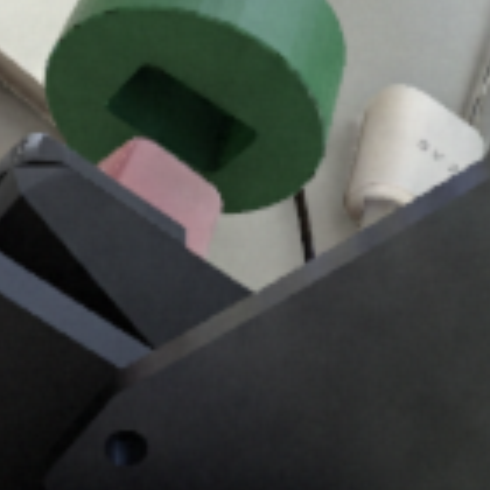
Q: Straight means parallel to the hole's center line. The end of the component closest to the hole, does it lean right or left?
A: It leans right.
